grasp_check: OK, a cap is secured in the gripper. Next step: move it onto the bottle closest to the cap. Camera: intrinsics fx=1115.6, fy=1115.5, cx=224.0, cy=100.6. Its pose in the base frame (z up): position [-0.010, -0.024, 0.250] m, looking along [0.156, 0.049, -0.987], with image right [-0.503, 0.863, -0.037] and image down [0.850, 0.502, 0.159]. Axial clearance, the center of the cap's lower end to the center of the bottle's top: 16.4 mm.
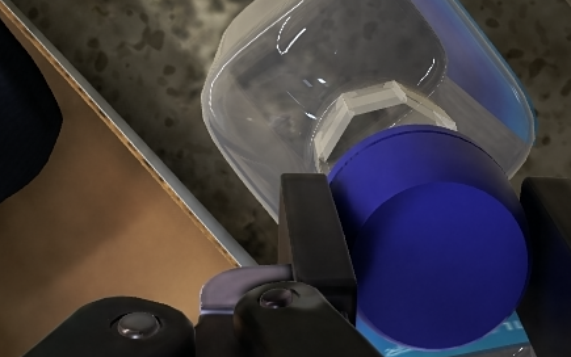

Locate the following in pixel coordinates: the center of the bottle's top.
(393, 168)

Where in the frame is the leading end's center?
(413, 218)

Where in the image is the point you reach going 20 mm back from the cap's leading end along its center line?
(437, 263)

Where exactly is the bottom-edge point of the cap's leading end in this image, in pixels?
(409, 311)

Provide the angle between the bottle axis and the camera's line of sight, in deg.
14°

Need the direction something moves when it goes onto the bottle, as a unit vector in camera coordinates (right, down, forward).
[0.04, -0.16, 0.99]

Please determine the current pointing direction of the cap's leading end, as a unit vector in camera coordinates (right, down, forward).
[0.00, -0.22, 0.98]

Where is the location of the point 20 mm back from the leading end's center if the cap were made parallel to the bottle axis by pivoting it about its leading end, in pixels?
(431, 255)

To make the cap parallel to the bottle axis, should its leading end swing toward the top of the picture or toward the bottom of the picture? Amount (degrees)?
down, 3°

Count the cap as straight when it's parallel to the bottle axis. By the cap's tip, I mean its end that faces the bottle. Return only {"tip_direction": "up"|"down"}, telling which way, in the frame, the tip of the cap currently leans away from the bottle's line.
{"tip_direction": "up"}

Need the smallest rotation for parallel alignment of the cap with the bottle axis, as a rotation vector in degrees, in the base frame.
[4, -2, 0]

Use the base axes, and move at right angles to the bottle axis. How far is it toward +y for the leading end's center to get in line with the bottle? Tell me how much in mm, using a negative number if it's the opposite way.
-3.4

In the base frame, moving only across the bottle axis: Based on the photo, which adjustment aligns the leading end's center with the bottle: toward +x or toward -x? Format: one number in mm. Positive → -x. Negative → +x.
+3.1

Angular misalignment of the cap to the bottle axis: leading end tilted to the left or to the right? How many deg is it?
left, 2°

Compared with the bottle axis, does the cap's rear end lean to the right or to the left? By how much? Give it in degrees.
right, 2°

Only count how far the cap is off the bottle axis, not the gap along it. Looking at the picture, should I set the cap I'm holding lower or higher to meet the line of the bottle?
higher

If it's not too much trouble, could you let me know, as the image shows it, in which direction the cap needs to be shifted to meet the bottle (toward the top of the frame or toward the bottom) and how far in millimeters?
Toward the top of the frame, 4.4 mm

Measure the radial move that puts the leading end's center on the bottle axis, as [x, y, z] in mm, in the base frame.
[-3.1, -3.4, 0.0]
